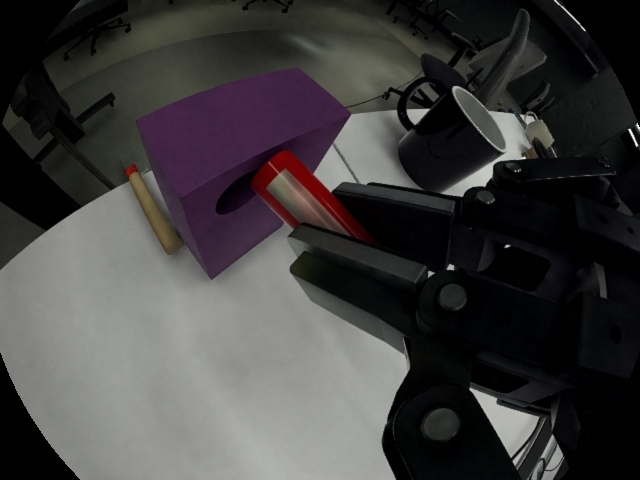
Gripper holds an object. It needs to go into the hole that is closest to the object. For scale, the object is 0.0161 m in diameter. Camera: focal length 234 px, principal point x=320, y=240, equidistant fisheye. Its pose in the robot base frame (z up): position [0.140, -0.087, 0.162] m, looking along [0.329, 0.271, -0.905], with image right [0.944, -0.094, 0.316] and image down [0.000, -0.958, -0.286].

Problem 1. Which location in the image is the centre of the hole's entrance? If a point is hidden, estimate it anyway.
x=242, y=192
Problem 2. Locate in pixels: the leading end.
x=270, y=169
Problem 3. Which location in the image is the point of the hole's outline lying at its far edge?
x=250, y=199
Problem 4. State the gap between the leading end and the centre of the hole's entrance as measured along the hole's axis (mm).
1.3 mm
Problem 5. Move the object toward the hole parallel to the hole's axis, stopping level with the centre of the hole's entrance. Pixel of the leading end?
x=267, y=166
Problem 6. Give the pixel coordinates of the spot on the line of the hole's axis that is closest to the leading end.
x=244, y=195
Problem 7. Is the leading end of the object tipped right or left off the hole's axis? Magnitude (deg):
Left, 4°
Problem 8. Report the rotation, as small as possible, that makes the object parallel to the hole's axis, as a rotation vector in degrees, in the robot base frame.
[-3, -2, -6]
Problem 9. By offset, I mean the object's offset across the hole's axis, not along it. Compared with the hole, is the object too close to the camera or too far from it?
Too close
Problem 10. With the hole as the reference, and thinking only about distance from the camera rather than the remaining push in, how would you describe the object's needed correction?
Further from the camera
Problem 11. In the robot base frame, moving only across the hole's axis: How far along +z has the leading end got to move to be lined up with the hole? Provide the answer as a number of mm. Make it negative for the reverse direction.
-7.3
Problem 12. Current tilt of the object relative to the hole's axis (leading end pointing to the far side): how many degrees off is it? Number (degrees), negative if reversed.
-6
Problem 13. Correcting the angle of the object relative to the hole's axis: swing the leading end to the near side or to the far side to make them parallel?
Far side
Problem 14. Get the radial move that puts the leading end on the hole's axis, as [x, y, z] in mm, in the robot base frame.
[-7.2, -5.6, -7.3]
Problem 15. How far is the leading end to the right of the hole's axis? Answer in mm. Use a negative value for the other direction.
11.3
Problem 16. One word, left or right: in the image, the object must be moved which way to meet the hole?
left
